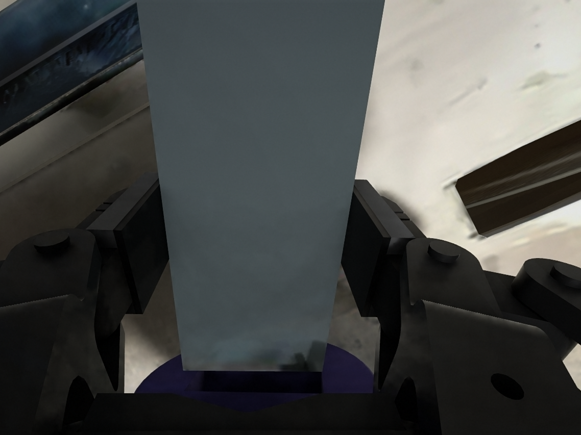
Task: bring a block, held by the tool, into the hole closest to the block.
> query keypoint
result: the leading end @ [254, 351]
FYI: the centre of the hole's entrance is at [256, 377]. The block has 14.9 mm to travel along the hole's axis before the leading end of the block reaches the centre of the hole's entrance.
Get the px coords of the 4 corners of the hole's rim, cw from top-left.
[203, 363], [320, 364], [323, 393], [183, 391]
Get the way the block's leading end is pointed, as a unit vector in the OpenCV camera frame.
[-0.05, 0.89, 0.45]
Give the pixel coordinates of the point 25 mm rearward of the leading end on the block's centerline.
[255, 299]
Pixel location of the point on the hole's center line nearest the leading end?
[255, 342]
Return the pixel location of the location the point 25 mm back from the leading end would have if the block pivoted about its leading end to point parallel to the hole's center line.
[251, 288]
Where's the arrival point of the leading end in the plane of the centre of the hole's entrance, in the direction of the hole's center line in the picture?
[256, 387]
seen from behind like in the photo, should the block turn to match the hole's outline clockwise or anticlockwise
clockwise
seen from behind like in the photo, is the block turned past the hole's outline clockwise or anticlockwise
anticlockwise
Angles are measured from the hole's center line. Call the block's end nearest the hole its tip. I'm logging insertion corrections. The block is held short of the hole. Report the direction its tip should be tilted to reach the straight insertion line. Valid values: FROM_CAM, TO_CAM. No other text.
TO_CAM
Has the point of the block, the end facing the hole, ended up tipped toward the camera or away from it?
Away from it
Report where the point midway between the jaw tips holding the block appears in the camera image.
[257, 210]
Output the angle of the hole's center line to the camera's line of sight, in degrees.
62
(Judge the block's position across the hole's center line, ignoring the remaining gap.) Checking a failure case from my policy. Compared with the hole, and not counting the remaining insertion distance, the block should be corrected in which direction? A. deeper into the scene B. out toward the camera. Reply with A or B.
A
